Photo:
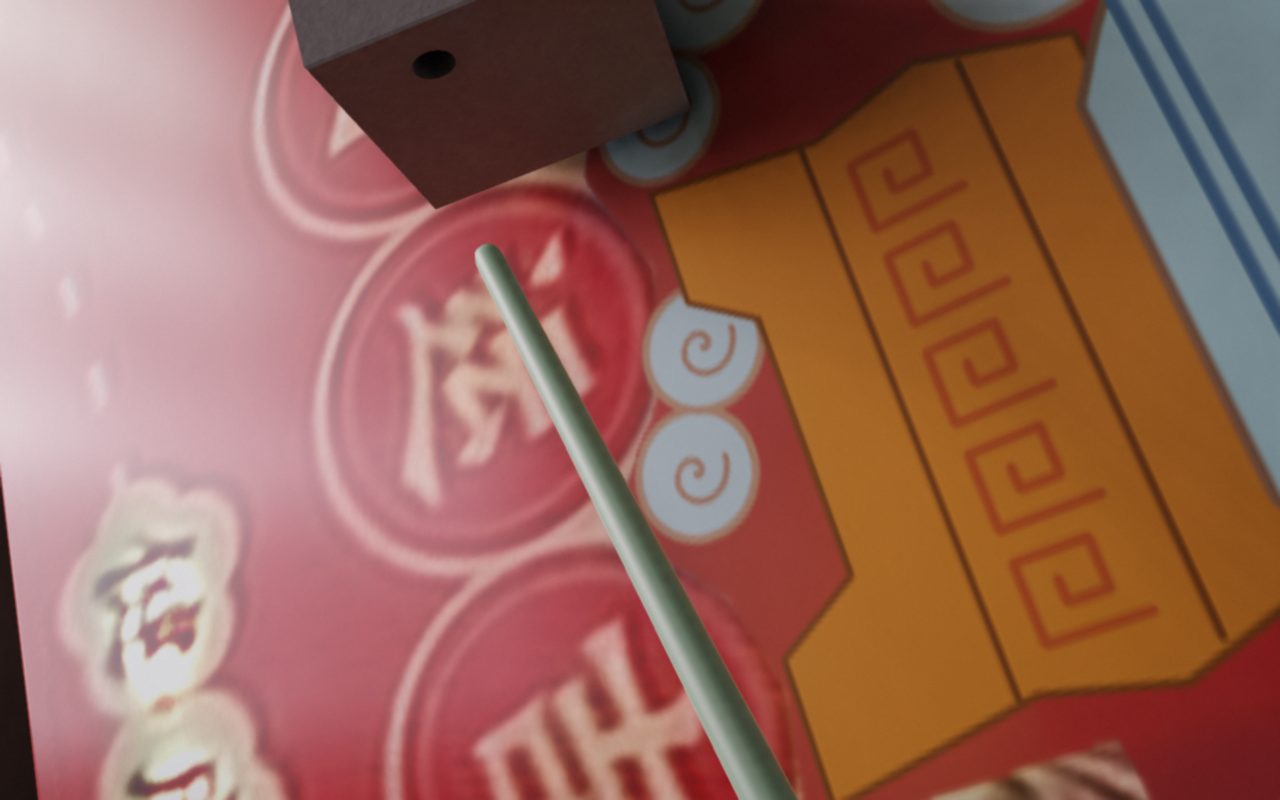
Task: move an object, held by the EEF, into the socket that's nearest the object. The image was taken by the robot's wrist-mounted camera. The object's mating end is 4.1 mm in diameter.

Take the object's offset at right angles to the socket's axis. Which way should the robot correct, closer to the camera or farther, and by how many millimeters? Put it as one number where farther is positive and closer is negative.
+3.5 mm
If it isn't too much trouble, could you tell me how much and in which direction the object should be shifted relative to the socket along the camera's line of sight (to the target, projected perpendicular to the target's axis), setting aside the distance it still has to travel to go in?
3.5 mm away from the camera
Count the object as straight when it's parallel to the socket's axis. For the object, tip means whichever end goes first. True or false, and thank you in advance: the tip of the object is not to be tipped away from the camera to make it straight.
True
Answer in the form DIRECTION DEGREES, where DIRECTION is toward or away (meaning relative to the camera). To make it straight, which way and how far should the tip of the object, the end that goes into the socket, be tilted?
toward 16
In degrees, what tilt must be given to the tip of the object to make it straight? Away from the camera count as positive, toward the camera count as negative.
-16°
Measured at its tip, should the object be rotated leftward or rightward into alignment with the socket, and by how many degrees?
Rightward, 9°
